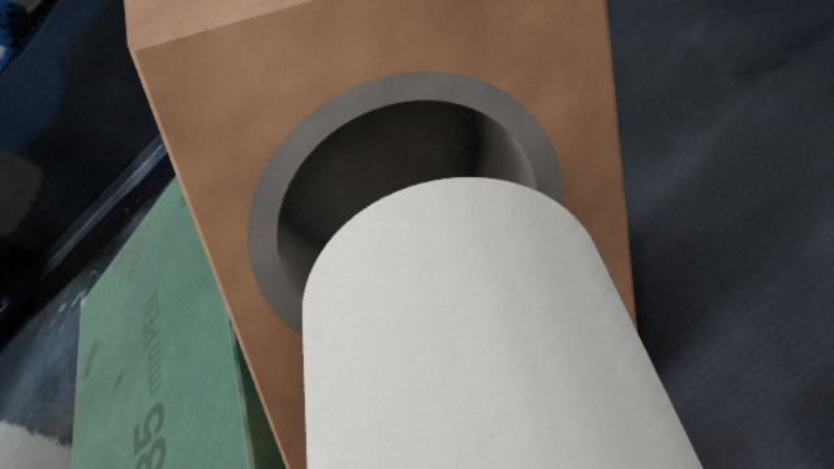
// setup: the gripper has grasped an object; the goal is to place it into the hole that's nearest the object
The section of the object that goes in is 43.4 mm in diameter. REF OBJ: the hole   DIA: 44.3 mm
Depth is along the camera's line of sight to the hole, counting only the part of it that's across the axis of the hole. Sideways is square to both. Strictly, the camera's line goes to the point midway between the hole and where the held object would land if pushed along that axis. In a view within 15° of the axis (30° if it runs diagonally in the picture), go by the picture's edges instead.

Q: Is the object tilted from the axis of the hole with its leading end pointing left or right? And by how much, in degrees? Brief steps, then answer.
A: Leading end at [454, 306]
20 mm back along its center line: [477, 400]
If it were straight, that would be at [501, 392]
The difference has a component of 24.5 px left
At about 7.89 px/mm, that's 24.5 / 7.89 = 3.1 mm
Its back end leans asin(3.1 / 20) = 9° that way, so its leading end points right
Answer: 9° right
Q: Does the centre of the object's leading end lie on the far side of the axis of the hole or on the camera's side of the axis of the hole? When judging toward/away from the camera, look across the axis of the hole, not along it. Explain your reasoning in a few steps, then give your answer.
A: Leading end at [454, 306], hole at [411, 226]
Gap along the axis ≈ 25.2 mm
Pushed straight in, it lands at [408, 222]
Its miss has a component of 4.0 px towards the camera
Scale that way ≈ 5.1 px/mm
Offset = 4.0 / 5.1 = 0.8 mm
Answer: Camera's side
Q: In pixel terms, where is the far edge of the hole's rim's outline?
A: [461, 318]
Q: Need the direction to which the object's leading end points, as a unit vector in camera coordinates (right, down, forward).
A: [-0.12, -0.54, 0.84]
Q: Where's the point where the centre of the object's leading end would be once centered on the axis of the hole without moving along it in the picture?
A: [456, 309]
